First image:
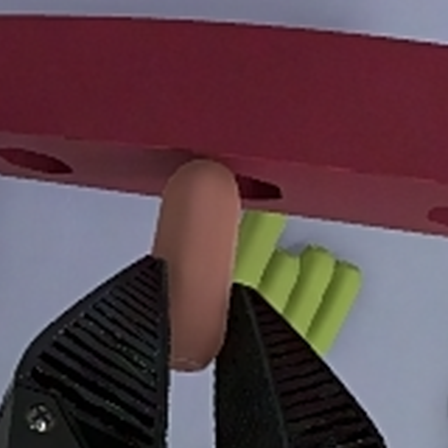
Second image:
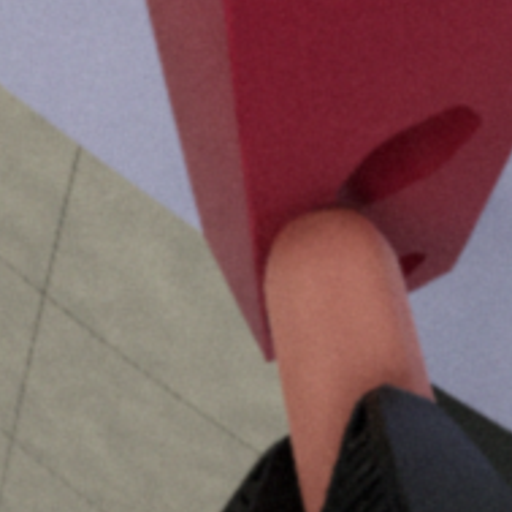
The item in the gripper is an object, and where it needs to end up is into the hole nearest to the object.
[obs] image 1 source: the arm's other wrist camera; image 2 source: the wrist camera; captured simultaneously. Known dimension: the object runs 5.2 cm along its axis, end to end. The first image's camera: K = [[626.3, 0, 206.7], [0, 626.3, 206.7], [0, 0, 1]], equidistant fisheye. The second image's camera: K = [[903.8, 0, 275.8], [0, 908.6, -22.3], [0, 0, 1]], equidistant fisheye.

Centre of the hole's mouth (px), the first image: [238, 187]
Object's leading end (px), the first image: [206, 173]
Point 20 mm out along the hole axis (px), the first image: [226, 255]
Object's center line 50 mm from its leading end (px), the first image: [177, 355]
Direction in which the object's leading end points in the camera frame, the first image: [0.13, -0.85, 0.50]
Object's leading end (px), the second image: [320, 227]
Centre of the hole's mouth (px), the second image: [410, 158]
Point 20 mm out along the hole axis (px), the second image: [477, 265]
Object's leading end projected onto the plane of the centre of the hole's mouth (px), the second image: [315, 217]
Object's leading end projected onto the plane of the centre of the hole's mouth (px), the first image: [208, 166]
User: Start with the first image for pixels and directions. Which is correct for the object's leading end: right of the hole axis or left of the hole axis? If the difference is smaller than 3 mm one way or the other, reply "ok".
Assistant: Left
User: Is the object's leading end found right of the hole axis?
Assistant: No
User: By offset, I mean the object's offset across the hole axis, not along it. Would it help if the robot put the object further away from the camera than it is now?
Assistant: Yes
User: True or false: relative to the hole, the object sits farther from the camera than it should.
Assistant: False
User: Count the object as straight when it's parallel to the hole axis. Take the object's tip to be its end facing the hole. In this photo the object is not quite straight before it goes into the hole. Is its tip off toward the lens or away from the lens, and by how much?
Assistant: Away from the lens, 17°
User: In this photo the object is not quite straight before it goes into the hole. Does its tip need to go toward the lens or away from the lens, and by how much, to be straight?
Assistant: Toward the lens, 17°
